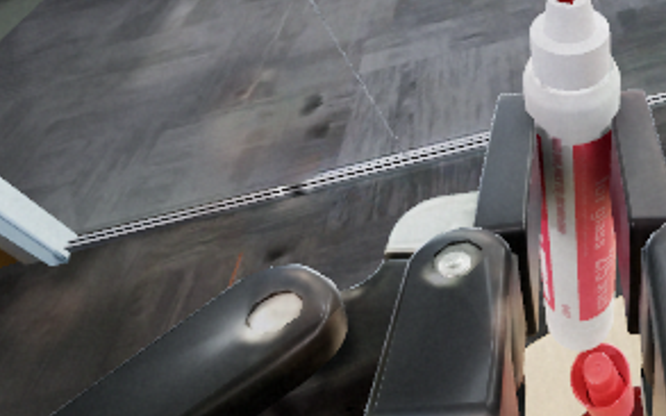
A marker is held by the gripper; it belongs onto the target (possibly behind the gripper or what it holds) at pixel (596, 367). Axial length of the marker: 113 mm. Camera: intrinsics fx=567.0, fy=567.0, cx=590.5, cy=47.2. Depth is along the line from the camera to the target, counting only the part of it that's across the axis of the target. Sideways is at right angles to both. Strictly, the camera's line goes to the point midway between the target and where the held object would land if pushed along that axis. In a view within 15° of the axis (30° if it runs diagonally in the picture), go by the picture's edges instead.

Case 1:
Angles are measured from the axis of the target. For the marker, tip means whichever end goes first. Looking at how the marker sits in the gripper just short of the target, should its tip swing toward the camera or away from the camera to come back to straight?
Its tip should swing 4° toward the camera.
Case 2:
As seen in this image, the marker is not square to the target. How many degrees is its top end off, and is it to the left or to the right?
9 degrees, to the right
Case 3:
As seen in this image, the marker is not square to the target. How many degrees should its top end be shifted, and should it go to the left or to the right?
9 degrees, to the left
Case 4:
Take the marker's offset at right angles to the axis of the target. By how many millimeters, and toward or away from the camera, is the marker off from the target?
2.8 mm away from the camera.
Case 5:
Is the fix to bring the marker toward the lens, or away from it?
Toward the lens, 2.8 mm.
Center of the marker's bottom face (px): (580, 317)
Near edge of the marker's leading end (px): (593, 349)
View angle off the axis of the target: 23 degrees
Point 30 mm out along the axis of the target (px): (577, 321)
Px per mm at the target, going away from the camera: 3.5
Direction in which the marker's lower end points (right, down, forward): [0.01, 0.77, 0.64]
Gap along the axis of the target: 25.5 mm
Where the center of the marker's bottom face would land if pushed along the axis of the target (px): (596, 356)
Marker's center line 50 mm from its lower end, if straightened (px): (536, 211)
